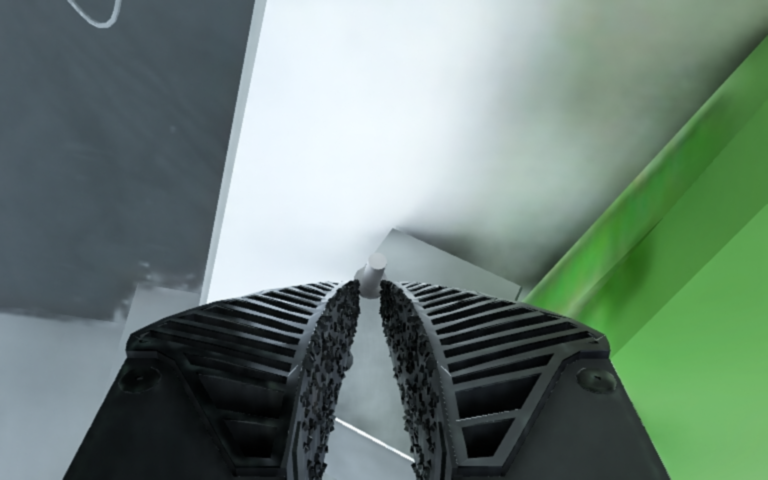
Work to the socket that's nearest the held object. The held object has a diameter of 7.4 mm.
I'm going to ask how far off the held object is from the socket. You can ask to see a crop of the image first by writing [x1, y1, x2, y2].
[260, 220, 480, 440]
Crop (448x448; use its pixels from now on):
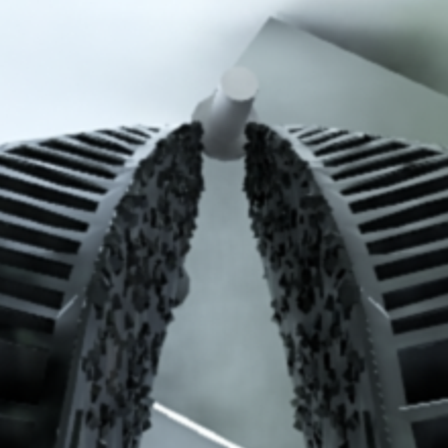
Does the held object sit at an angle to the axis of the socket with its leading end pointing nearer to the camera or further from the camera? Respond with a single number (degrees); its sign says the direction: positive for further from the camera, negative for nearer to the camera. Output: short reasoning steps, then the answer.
If it were straight, the held object would be seen about 42° from end-on
It's seen about 28° from end-on
Its back end leans 42 - 28 = 14° nearer to the camera, so its leading end points further from the camera
=> 14
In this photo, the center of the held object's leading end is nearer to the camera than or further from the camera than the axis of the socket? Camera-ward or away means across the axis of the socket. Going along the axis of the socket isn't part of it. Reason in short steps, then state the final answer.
Leading end at (222, 133), socket at (155, 282)
Gap along the axis ≈ 25.6 mm
Pushed straight in, it lands at (191, 275)
Its miss has a component of 14.1 px further from the camera
Scale that way ≈ 7.08 px/mm
Offset = 14.1 / 7.08 = 2.0 mm
=> Further
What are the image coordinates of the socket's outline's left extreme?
(120, 275)
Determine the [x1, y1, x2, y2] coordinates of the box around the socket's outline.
[120, 253, 190, 312]
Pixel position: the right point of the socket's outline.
(190, 289)
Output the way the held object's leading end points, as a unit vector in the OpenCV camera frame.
[-0.17, 0.51, 0.85]
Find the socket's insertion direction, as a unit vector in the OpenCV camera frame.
[-0.16, 0.70, 0.69]
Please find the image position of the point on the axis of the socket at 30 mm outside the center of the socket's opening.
(188, 112)
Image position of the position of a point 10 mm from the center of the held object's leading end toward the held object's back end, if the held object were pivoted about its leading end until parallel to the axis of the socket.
(237, 68)
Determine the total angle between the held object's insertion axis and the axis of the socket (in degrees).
14
